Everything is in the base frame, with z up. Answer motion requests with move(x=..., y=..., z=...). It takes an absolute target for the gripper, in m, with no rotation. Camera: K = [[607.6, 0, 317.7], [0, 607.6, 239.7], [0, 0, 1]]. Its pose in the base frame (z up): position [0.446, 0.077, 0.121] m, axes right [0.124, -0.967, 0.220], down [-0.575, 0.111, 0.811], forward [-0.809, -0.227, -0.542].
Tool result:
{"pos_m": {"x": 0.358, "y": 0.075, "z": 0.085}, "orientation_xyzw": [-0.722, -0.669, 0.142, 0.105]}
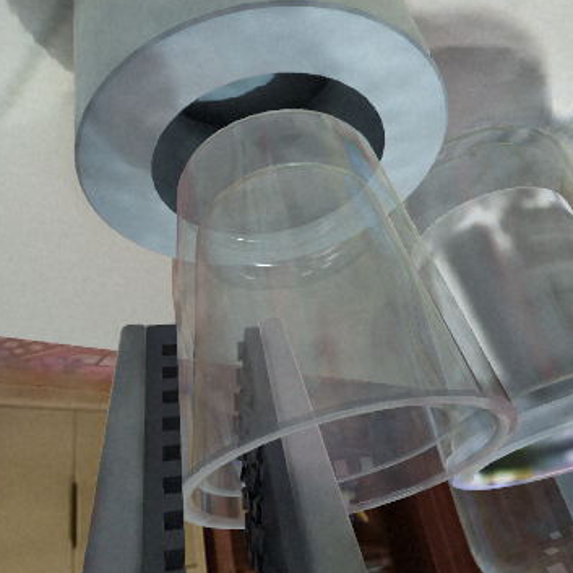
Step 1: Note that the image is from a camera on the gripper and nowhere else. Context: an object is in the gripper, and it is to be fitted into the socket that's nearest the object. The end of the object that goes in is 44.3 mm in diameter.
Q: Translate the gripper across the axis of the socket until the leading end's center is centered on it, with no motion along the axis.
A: move(x=0.360, y=0.076, z=0.085)
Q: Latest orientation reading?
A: [-0.722, -0.669, 0.142, 0.105]
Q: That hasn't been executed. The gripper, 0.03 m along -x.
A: move(x=0.328, y=0.075, z=0.085)
